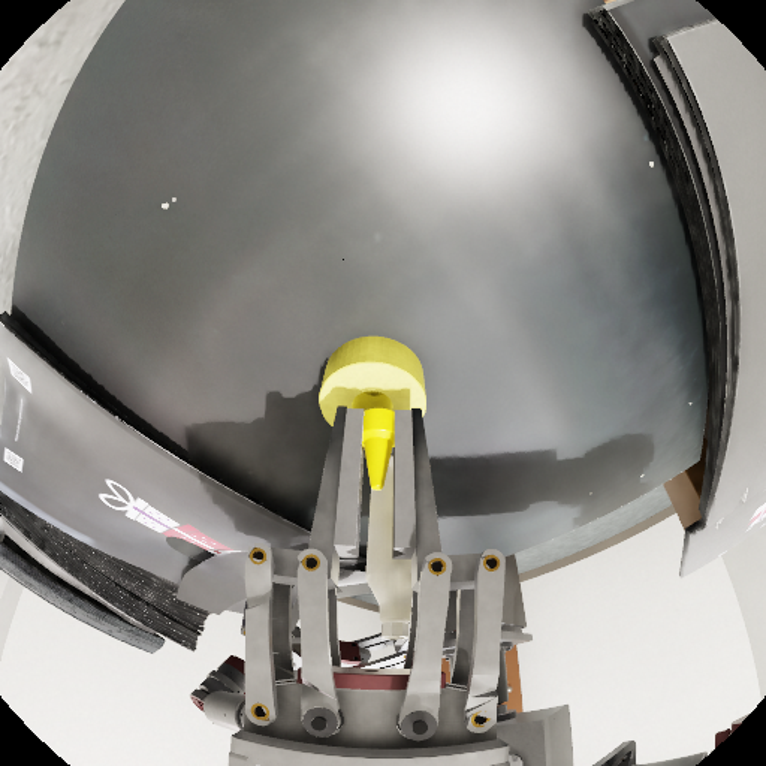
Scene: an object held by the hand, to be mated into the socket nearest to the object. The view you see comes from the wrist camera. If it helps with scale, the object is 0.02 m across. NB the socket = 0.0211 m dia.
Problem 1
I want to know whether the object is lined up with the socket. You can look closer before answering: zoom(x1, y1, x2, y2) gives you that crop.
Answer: zoom(270, 340, 490, 560)
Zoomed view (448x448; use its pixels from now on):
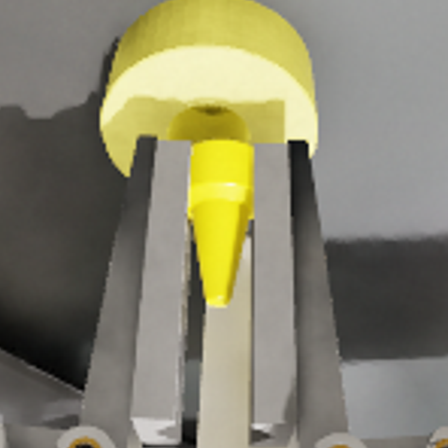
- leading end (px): (222, 161)
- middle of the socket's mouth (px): (208, 136)
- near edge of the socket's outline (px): (209, 104)
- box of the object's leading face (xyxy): [178, 137, 266, 182]
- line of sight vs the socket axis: 43°
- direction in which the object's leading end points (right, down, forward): [0.02, -0.80, 0.60]
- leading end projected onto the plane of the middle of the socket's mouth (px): (224, 113)

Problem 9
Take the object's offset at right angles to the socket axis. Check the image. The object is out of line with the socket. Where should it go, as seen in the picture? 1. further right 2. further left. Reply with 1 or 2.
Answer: 2

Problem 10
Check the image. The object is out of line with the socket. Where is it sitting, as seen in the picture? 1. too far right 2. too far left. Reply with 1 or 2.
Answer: 1

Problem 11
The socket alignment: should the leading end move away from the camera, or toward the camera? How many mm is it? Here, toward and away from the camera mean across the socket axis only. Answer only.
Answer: 8.1 mm away

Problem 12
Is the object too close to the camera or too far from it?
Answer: Too close

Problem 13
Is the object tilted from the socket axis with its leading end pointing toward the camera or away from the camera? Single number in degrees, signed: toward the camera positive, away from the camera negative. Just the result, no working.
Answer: 14

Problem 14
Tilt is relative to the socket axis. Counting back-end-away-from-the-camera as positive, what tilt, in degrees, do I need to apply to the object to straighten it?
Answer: -14 degrees
